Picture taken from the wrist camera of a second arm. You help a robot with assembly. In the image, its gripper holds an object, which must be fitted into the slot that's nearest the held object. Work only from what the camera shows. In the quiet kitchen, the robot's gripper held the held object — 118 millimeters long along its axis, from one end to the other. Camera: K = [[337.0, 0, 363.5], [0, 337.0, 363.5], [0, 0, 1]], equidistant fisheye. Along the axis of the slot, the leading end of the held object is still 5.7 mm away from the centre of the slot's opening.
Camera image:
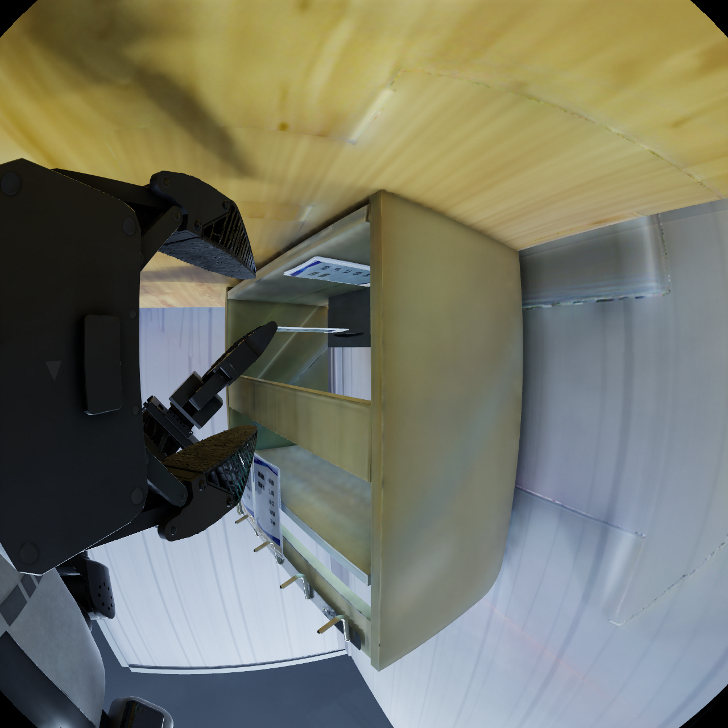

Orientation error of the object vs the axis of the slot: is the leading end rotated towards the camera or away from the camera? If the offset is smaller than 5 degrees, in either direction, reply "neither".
Towards

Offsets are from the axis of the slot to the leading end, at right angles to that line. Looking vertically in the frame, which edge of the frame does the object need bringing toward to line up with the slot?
The bottom edge

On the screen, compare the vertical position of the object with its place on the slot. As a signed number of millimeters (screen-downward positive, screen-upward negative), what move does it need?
+5.4 mm

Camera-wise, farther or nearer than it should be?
Farther

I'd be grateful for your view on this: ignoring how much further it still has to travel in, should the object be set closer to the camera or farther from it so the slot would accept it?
closer
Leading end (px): [339, 331]
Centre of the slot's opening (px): [347, 335]
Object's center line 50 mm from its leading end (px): [306, 330]
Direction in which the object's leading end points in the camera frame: [0.89, -0.01, 0.46]
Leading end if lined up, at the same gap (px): [344, 335]
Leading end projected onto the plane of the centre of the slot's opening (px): [342, 331]
